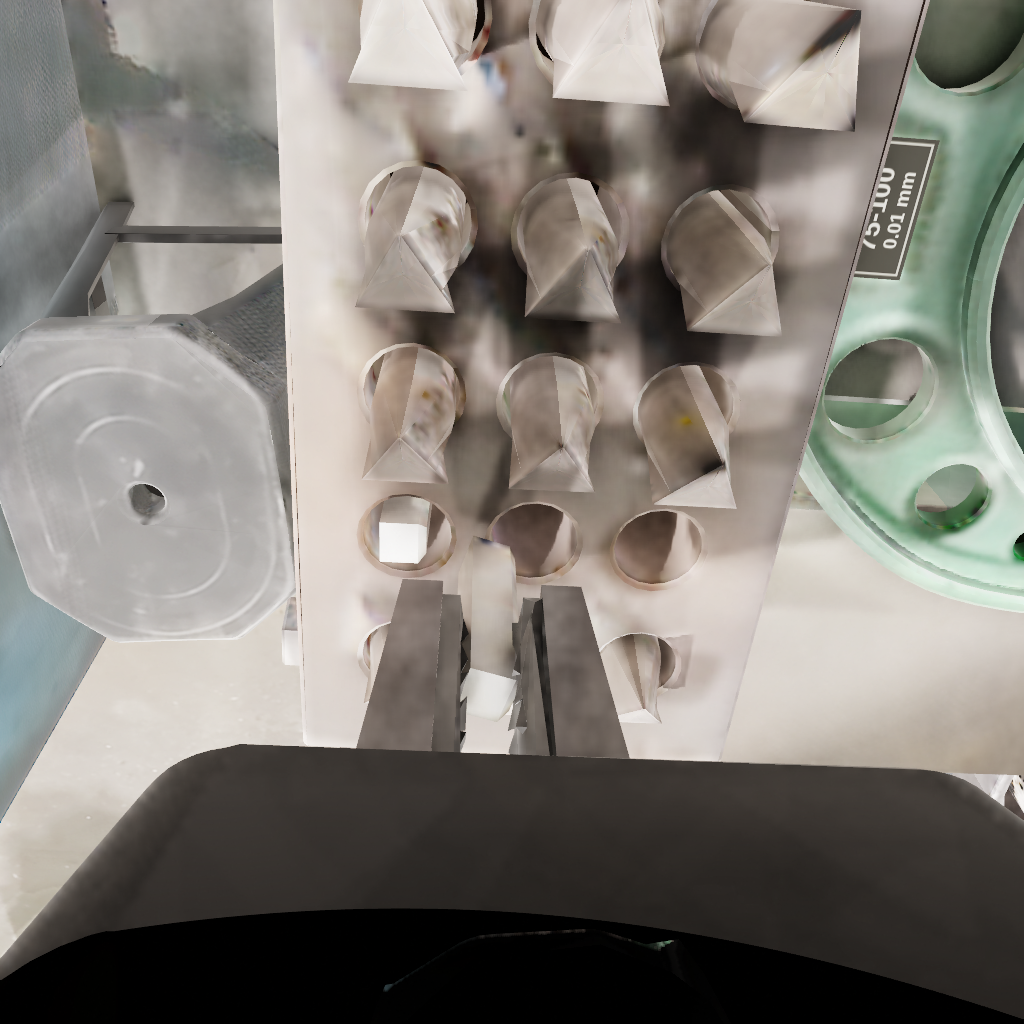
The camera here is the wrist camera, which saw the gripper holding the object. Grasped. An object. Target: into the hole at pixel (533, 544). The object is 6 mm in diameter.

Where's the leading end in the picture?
[487, 560]

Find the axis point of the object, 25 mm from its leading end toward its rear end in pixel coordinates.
[488, 686]

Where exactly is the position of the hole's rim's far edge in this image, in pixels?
[534, 581]

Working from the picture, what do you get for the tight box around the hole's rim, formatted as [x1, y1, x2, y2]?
[489, 505, 578, 581]

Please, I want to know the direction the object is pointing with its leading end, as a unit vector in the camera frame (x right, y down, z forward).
[-0.02, -0.49, 0.87]

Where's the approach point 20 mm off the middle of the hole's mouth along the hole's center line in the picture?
[539, 637]

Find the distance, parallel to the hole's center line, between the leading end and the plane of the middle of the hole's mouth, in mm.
4 mm

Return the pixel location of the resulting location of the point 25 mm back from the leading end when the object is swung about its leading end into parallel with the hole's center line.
[486, 690]

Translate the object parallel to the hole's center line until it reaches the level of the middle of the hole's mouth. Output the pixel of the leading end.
[488, 544]

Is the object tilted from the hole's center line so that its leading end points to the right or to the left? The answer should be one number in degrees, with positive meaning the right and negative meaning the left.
-1

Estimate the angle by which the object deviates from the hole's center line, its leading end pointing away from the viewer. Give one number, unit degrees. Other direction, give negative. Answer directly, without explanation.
+1

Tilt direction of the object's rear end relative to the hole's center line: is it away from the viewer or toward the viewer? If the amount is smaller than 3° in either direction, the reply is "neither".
neither

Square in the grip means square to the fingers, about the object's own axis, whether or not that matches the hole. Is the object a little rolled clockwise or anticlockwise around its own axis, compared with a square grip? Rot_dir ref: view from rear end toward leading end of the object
Clockwise
